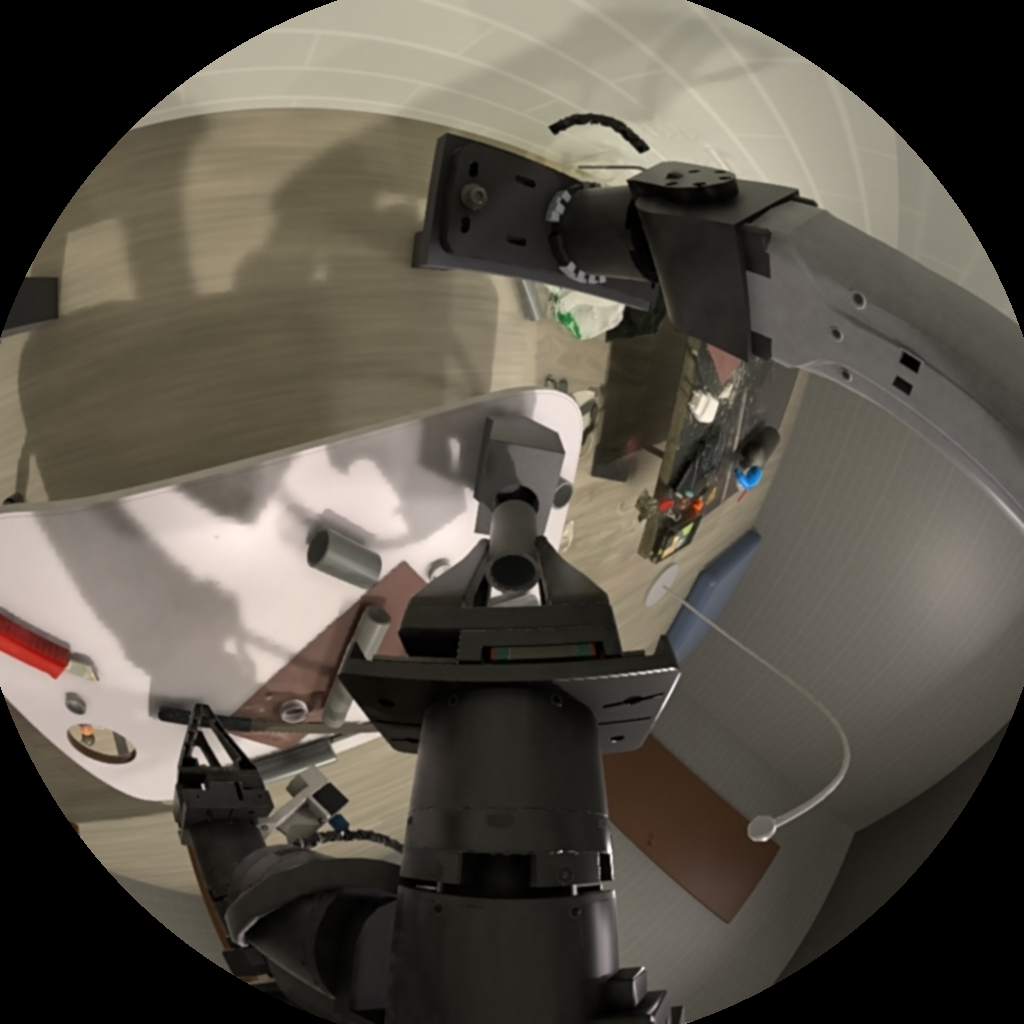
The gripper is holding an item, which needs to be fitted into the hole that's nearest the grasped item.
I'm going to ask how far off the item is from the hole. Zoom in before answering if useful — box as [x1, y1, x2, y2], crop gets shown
[420, 420, 580, 580]
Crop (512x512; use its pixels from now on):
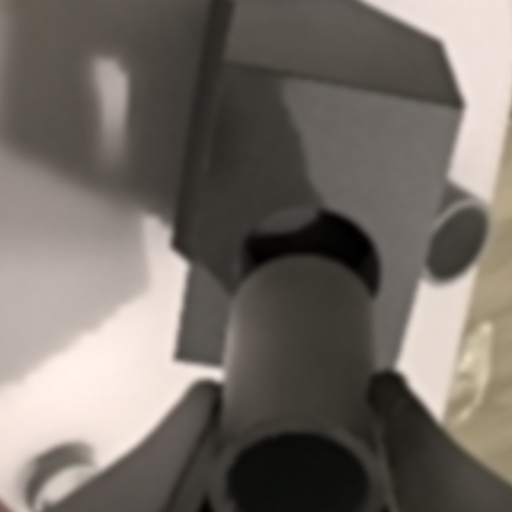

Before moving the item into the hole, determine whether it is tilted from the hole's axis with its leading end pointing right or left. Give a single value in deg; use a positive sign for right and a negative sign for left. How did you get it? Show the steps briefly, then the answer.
Leading end at [303, 319]
50 mm back along its center line: [297, 490]
If it were straight, that would be at [301, 490]
The difference has a component of 4.1 px left
At about 6.94 px/mm, that's 4.1 / 6.94 = 0.6 mm
Its back end leans asin(0.6 / 50) = 1° that way, so its leading end points right
=> +1

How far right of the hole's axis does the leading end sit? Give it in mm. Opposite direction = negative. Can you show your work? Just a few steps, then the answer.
Leading end at [303, 319], hole at [308, 274]
Gap along the axis ≈ 13.0 mm
Pushed straight in, it lands at [303, 285]
Its miss has a component of 4.6 px left
Scale that way ≈ 5.3 px/mm
Offset = 4.6 / 5.3 = 0.9 mm
=> -0.9

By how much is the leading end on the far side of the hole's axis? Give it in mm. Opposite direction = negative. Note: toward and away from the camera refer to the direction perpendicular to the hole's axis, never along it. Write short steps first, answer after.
Leading end at [303, 319], hole at [308, 274]
Gap along the axis ≈ 13.0 mm
Pushed straight in, it lands at [303, 285]
Its miss has a component of 11.0 px away from the camera
Scale that way ≈ 4.69 px/mm
Offset = 11.0 / 4.69 = 2.3 mm
=> +2.3
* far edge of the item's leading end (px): [302, 380]
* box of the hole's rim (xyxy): [234, 207, 381, 337]
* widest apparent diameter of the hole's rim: 147 px
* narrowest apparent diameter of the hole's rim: 130 px
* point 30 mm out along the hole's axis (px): [308, 357]
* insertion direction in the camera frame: [0.01, -0.48, 0.88]
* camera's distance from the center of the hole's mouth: 22.5 cm
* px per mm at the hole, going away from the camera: 4.7
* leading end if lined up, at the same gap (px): [308, 307]
